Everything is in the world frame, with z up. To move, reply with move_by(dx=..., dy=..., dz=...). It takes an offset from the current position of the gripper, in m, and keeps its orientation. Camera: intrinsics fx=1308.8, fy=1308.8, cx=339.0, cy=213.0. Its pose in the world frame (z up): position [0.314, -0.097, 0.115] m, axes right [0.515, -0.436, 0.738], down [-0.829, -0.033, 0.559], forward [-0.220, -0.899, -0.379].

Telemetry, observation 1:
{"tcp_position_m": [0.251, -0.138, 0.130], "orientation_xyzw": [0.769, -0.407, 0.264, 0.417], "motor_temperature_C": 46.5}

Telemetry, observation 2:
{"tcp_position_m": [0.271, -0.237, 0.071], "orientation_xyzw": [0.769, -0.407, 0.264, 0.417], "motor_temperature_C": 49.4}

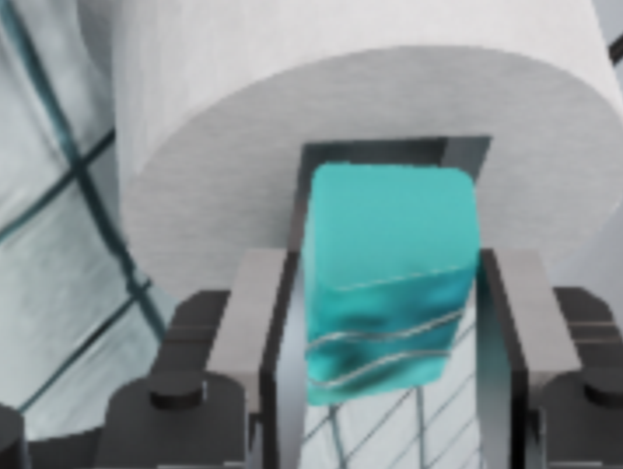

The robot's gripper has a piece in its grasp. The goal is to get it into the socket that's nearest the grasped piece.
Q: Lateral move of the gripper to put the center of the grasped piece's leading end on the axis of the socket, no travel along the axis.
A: move_by(dx=0.001, dy=0.001, dz=0.000)
